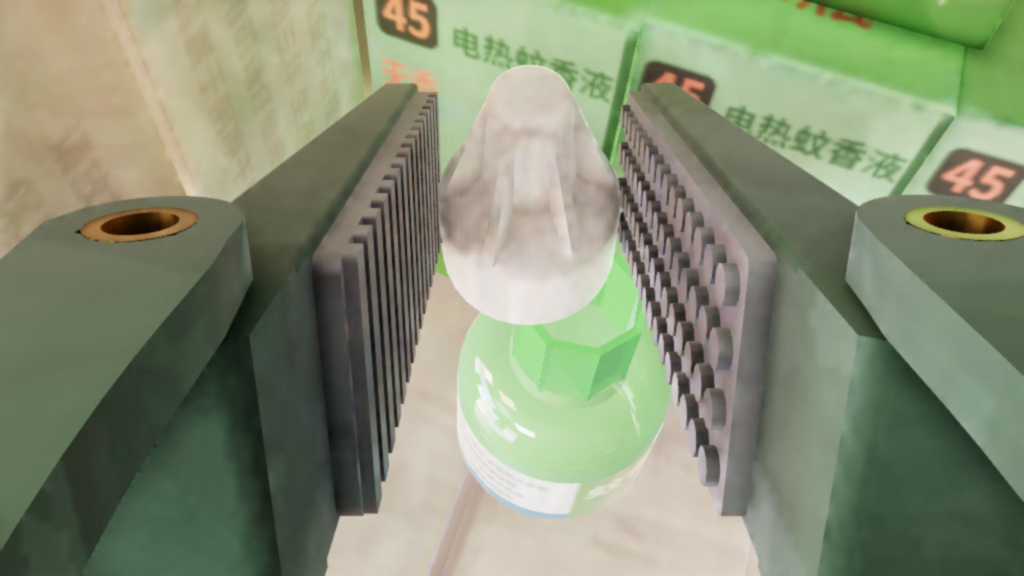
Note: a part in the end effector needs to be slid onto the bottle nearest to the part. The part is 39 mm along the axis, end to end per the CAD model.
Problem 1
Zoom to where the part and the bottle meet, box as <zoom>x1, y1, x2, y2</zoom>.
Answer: <zoom>230, 0, 730, 500</zoom>
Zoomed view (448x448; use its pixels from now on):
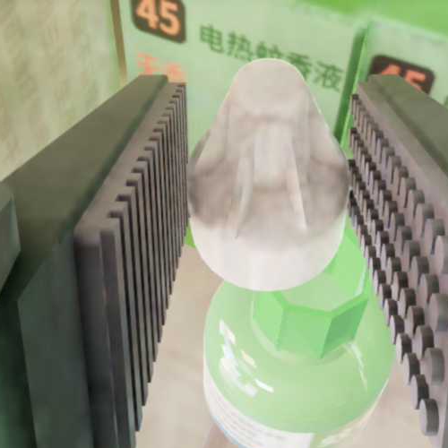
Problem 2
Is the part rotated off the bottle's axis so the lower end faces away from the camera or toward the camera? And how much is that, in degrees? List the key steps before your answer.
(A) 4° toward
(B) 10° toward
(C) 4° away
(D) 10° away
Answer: If it were straight, the part would be seen about 36° from end-on
It's seen about 26° from end-on
Its top leans 36 - 26 = 10° toward the camera, so its lower end points away from the camera
Answer: D
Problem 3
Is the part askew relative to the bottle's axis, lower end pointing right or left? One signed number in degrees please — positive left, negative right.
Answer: -2
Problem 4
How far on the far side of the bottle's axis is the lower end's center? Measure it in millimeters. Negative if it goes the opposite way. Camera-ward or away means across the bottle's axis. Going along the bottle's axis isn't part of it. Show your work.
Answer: Lower end at [267, 220], bottle at [317, 266]
Gap along the axis ≈ 5.3 mm
Pushed straight on, it lands at [265, 237]
Its miss has a component of 20.0 px away from the camera
Scale that way ≈ 4.62 px/mm
Offset = 20.0 / 4.62 = 4.3 mm
Answer: 4.3
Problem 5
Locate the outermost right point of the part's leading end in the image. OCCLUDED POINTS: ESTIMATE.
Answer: [343, 232]
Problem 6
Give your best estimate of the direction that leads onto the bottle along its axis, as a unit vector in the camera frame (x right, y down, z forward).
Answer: [-0.05, 0.54, 0.84]
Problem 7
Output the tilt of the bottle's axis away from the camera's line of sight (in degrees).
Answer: 33°
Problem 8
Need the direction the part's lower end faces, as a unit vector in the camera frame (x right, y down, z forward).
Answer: [0.01, 0.40, 0.92]
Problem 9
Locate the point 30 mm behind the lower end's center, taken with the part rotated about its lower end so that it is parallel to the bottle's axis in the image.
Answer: [282, 99]
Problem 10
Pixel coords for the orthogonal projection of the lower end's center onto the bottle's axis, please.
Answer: [321, 250]
